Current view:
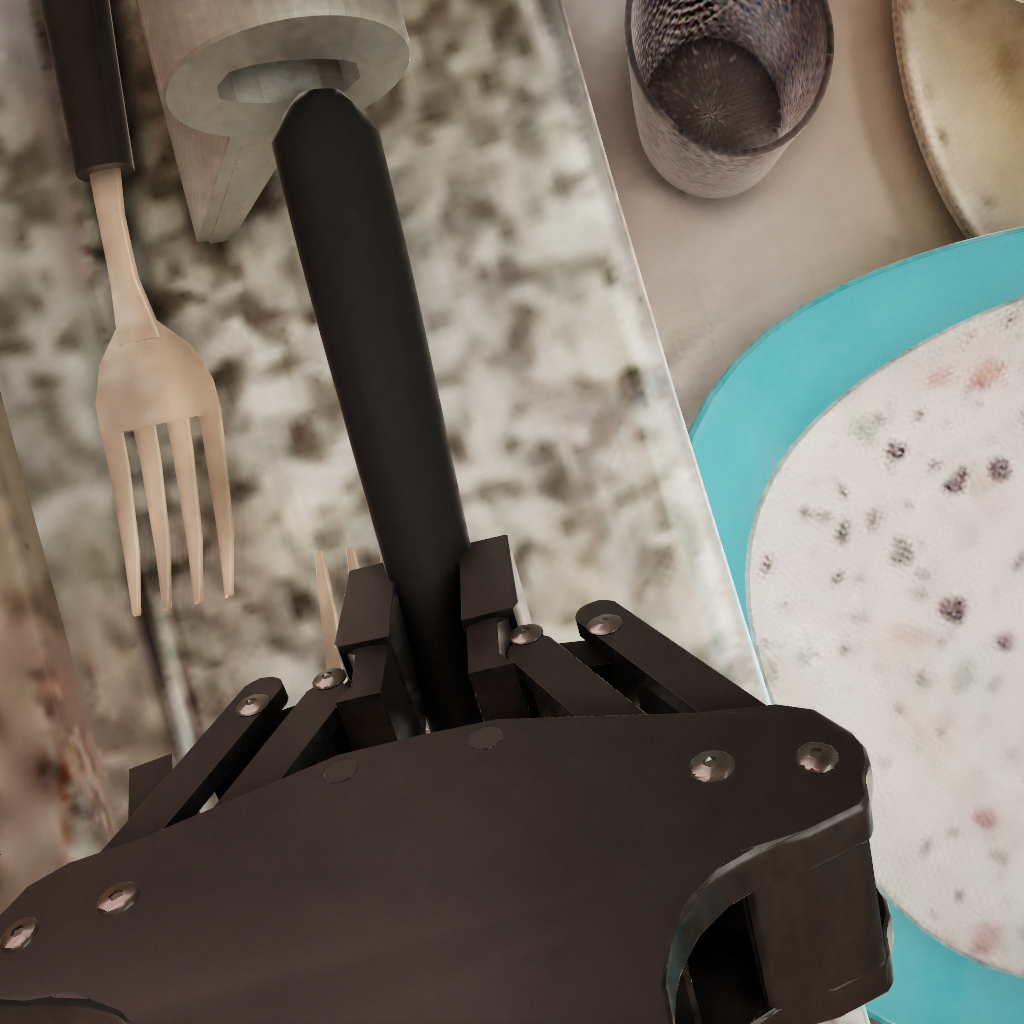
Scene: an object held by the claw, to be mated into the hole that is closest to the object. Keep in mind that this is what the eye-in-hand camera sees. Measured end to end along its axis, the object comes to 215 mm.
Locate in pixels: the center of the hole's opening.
(290, 81)
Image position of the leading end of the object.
(316, 101)
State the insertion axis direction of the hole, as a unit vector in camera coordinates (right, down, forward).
[-0.26, -0.96, 0.06]
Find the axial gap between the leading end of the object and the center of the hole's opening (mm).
1.8
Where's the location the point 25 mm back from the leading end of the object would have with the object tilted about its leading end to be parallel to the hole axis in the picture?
(358, 260)
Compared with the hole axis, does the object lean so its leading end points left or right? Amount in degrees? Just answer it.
1° right
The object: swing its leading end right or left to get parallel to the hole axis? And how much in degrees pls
1° left
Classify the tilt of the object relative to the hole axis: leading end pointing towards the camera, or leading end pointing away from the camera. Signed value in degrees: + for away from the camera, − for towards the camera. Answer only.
1
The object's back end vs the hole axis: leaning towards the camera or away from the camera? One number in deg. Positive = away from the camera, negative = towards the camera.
-1
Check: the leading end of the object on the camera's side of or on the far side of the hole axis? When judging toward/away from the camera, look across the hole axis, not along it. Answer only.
far side
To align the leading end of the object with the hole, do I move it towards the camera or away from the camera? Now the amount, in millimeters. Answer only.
4.3 mm towards
